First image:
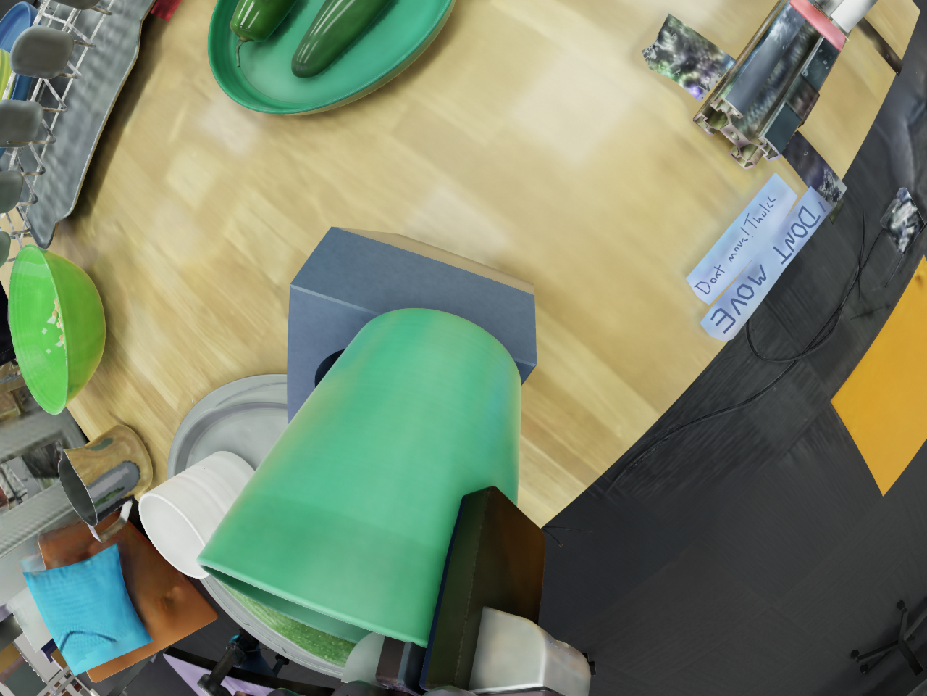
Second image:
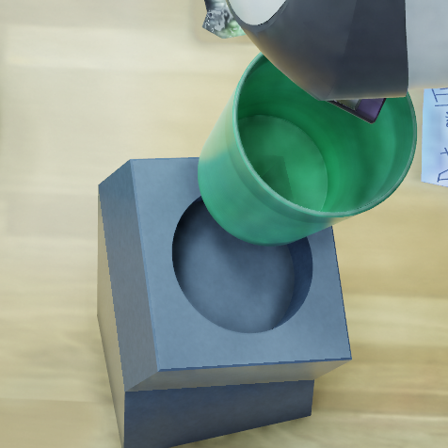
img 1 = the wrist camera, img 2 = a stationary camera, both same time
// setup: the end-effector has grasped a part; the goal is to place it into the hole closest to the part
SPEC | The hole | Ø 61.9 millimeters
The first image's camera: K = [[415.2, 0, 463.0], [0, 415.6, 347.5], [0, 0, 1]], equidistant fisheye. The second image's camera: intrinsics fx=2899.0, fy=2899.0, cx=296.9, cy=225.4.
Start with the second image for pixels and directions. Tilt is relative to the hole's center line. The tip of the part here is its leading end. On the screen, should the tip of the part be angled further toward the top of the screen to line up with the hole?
No
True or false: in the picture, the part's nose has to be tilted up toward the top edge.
False
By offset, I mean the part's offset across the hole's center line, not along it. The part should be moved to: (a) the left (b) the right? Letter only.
a
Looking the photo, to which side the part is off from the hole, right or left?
Right
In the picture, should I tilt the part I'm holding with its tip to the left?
Yes
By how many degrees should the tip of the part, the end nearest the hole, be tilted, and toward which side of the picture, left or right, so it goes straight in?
6° to the left
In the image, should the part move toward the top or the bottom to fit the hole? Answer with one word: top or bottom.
bottom
